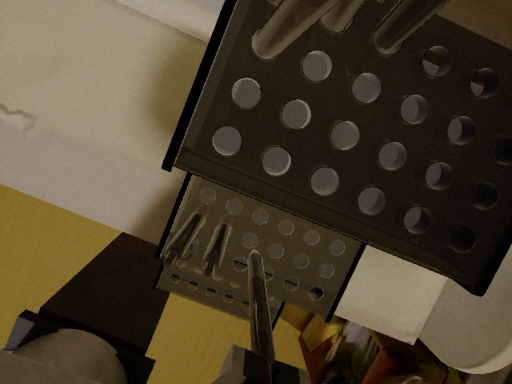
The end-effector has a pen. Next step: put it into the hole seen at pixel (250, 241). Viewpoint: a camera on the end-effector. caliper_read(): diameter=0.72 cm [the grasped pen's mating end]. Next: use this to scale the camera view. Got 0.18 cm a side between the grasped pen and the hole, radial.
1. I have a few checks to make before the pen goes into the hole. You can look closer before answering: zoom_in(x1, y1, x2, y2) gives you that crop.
zoom_in(210, 210, 310, 310)
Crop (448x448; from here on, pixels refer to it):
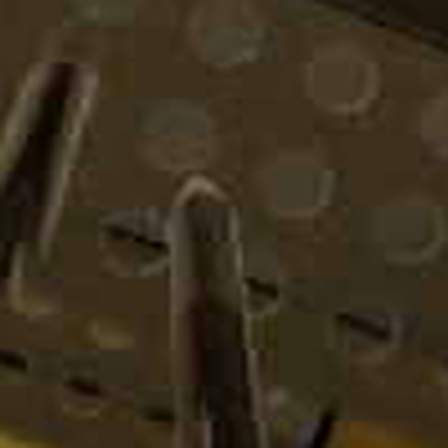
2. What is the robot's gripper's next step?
Tilt the pen's back end 4 deg toward the camera, pivoting on its leading end. Shift the pen 1.9 mm left and 8.0 mm toward the camera. Then guide it straight in.
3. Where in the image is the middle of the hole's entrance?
(180, 139)
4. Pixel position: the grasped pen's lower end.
(198, 186)
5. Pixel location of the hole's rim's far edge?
(184, 171)
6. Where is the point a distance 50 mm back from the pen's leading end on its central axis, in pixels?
(210, 320)
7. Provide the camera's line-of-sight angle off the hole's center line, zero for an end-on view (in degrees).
16 deg
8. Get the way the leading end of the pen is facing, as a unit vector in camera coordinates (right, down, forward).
[-0.04, -0.22, 0.97]
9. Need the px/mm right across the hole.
6.2
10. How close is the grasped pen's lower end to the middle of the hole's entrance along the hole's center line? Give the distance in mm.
Hard to tell at this size: about 0 to 6 mm. A closer look would settle it.
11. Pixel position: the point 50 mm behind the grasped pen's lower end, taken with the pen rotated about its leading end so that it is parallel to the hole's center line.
(214, 297)
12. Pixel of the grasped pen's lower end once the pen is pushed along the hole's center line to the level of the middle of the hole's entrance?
(198, 184)
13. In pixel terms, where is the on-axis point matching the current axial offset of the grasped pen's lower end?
(180, 140)
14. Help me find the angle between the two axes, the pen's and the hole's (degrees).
4 deg
